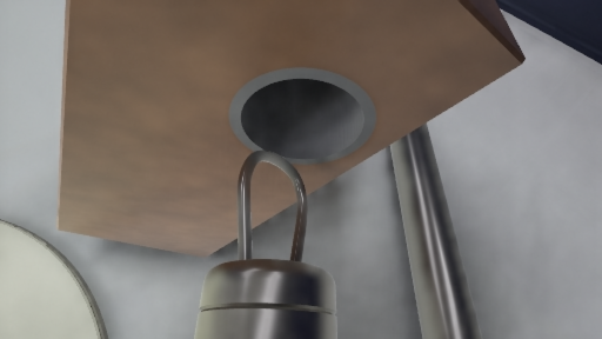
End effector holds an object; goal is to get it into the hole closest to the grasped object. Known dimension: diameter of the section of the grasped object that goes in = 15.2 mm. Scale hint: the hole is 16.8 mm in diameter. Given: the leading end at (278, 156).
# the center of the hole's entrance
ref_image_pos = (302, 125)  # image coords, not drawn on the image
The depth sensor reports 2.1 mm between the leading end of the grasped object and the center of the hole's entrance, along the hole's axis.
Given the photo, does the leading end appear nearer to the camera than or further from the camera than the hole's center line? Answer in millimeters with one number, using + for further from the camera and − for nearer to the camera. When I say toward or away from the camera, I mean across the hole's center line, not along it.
+4.7

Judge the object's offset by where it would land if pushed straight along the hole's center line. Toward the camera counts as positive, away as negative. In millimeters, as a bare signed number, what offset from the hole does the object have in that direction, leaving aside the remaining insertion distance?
-4.7

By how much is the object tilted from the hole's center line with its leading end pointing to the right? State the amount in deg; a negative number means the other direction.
-1

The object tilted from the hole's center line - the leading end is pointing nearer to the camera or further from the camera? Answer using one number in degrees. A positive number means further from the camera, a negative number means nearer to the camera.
-1
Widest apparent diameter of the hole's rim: 123 px
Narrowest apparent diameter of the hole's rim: 80 px
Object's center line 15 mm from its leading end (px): (271, 259)
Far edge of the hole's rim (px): (298, 159)
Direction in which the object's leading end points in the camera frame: [0.02, -0.86, 0.50]
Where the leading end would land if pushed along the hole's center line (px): (279, 144)
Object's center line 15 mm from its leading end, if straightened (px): (270, 258)
